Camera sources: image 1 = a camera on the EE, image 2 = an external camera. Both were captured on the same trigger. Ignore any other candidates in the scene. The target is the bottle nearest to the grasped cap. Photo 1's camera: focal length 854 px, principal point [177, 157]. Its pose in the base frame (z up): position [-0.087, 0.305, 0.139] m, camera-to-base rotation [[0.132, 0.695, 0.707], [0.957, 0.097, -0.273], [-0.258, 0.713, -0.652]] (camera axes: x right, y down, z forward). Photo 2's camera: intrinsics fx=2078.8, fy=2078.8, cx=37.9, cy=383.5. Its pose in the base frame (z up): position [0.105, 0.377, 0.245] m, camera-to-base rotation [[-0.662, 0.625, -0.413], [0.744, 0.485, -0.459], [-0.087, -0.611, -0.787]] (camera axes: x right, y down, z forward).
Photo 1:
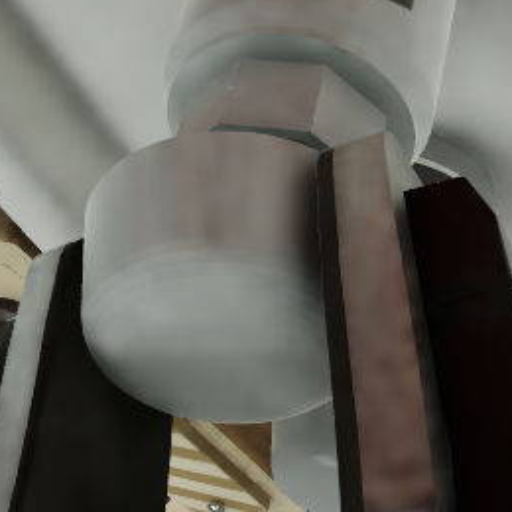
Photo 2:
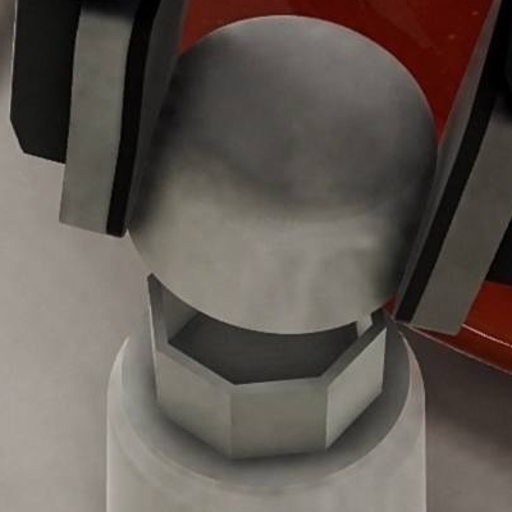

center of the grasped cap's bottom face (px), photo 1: [230, 237]
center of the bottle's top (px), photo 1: [269, 200]
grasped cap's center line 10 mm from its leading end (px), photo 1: [227, 313]
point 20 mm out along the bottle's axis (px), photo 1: [233, 342]
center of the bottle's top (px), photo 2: [264, 301]
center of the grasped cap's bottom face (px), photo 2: [274, 205]
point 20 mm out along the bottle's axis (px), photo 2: [264, 173]
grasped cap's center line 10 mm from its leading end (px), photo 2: [290, 146]
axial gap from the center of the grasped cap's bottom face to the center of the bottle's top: 9.8 mm
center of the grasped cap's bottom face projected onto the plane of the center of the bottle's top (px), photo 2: [274, 266]
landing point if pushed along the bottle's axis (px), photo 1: [248, 172]

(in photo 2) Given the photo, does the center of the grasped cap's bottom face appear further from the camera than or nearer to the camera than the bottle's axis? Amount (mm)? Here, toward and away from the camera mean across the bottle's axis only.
5.0 mm further

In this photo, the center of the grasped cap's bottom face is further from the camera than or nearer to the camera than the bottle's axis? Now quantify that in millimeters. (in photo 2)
5.0 mm further

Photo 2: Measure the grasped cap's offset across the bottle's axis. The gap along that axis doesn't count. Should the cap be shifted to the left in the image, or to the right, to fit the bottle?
It should be shifted to the left.

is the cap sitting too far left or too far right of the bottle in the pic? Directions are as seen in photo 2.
too far right

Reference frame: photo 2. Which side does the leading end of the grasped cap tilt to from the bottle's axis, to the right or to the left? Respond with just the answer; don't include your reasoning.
left

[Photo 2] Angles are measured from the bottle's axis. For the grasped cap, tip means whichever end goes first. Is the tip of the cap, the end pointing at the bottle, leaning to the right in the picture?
No

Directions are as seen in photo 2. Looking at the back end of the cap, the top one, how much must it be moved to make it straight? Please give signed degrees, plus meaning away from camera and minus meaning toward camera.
+6°

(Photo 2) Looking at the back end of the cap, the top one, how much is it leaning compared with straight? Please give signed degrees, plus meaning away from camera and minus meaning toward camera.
-6°

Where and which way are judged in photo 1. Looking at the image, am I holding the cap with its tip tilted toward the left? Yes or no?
Yes
